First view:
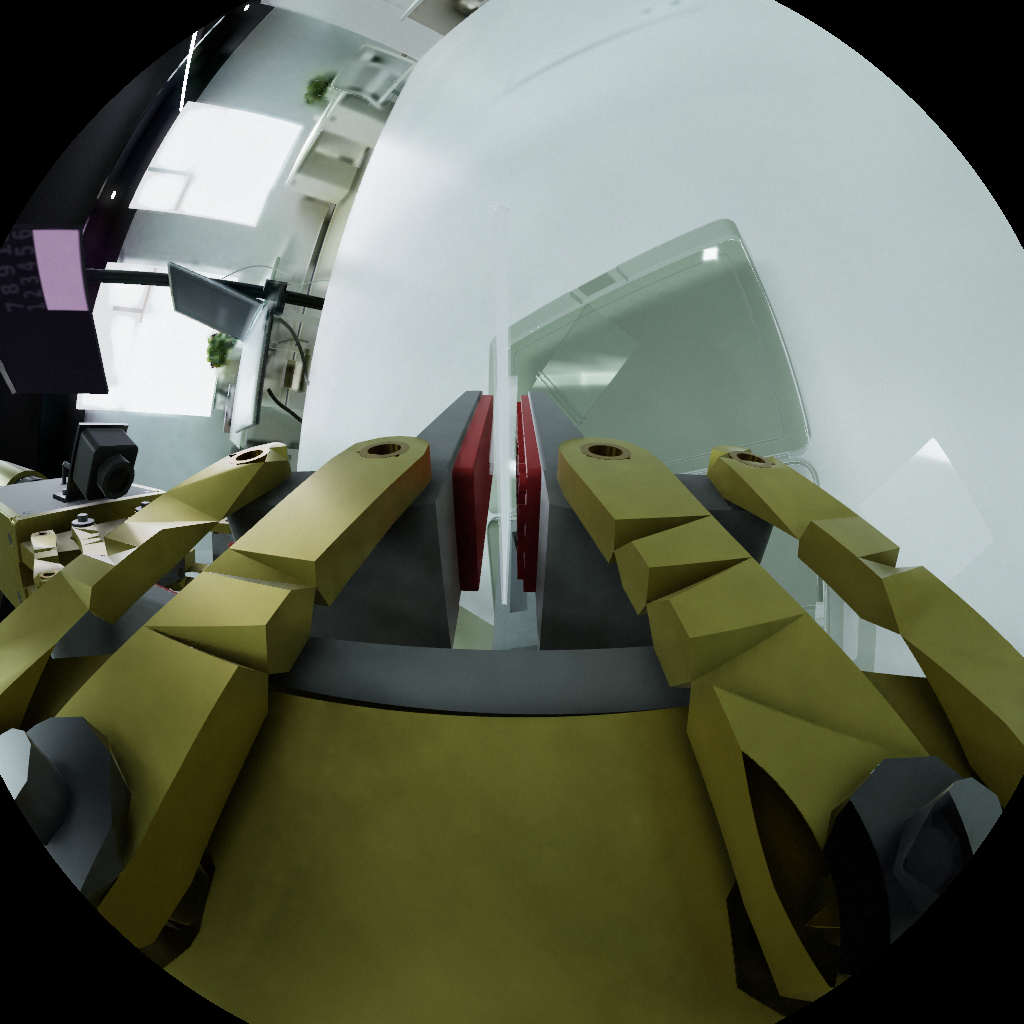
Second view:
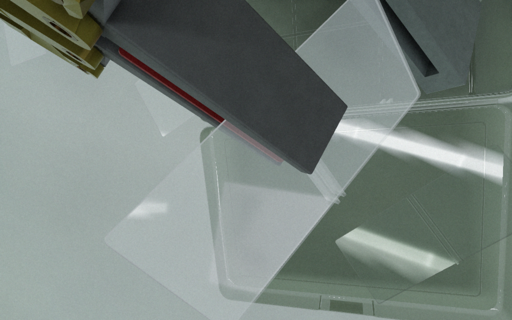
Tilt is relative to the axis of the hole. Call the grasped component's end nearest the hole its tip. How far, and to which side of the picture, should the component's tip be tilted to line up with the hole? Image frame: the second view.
19° to the left
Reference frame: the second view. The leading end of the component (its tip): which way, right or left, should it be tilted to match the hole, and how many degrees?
Left, 19°
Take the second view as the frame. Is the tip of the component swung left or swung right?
It's swung right.
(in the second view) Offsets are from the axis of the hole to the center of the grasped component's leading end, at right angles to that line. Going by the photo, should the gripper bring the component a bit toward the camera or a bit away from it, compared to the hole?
A bit away from the camera, 3.6 mm.
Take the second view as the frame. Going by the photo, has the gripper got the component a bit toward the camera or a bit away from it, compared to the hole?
A bit toward the camera, 3.6 mm.
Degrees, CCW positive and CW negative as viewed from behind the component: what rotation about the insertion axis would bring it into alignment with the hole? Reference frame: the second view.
3°
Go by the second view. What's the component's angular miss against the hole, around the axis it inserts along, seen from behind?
3 degrees clockwise
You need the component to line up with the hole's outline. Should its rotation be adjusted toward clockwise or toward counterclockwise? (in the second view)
It should be adjusted toward counterclockwise.
